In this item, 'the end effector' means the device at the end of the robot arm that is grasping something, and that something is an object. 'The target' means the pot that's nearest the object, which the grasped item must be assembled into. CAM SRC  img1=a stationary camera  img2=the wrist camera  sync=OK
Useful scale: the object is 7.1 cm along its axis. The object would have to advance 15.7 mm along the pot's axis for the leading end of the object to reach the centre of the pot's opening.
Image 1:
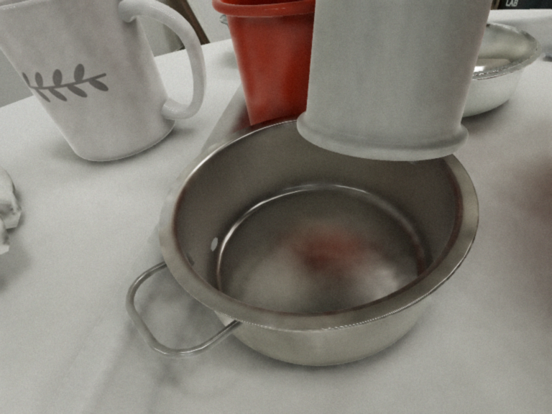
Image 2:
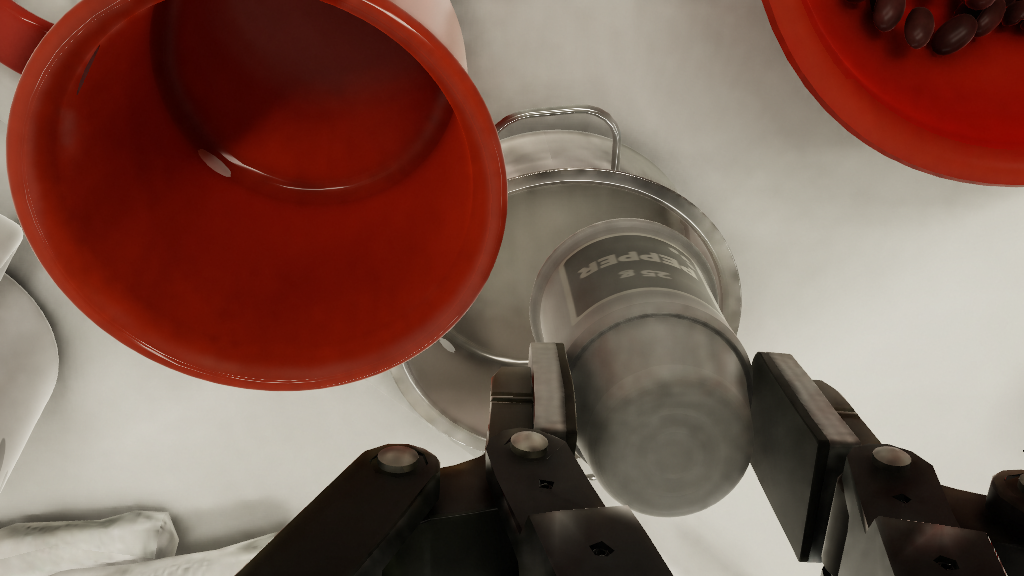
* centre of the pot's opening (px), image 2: [564, 331]
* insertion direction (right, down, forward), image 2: [-0.09, -0.56, 0.83]
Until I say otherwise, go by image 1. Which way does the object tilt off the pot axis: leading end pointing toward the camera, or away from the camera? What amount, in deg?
toward, 13.3°
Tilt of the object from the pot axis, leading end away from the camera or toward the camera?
toward
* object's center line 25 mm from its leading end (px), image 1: [392, 33]
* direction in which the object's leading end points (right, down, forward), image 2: [-0.01, -0.34, 0.94]
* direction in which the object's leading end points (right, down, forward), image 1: [0.00, 0.85, 0.52]
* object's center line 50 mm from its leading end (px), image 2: [654, 399]
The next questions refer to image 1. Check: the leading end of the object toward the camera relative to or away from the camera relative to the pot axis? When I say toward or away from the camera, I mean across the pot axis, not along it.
away
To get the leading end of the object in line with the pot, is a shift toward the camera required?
yes
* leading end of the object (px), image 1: [376, 131]
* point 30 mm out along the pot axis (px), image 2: [580, 404]
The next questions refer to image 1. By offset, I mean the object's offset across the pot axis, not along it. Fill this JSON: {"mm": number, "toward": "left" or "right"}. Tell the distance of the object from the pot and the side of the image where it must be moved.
{"mm": 21, "toward": "left"}
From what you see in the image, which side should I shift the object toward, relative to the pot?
The left
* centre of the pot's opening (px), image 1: [306, 184]
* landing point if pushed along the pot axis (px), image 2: [611, 272]
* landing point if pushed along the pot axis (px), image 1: [373, 173]
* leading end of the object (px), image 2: [622, 307]
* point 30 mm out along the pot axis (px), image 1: [296, 97]
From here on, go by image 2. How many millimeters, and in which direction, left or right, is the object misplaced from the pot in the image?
16 mm, right
